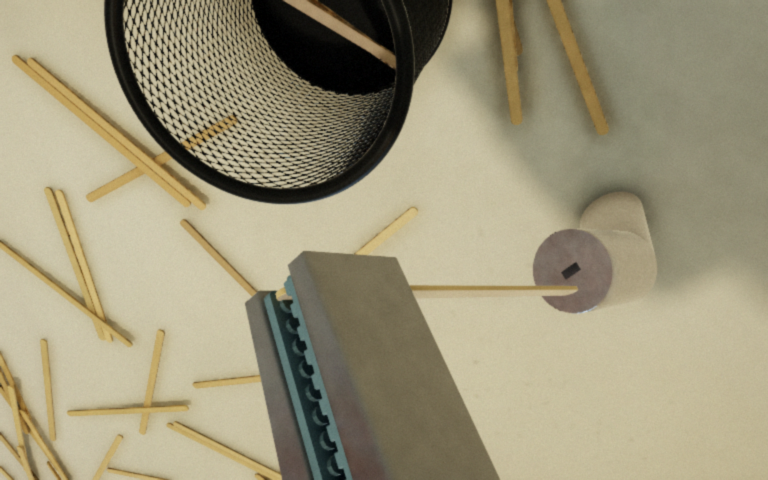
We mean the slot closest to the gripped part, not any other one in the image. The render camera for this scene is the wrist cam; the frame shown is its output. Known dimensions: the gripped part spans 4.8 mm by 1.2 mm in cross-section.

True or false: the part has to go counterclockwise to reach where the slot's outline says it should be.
True.
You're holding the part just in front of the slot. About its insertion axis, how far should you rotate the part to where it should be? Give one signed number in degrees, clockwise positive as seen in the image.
-8°
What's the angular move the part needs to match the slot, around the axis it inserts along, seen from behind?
8 degrees counterclockwise
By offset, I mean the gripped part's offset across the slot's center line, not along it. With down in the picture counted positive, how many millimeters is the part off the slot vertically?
6.4 mm
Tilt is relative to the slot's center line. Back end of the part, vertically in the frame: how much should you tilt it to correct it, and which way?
3°, down
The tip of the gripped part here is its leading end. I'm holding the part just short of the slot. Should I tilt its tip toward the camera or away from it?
Away from the camera.
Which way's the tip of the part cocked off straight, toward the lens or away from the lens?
Toward
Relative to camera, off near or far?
Near
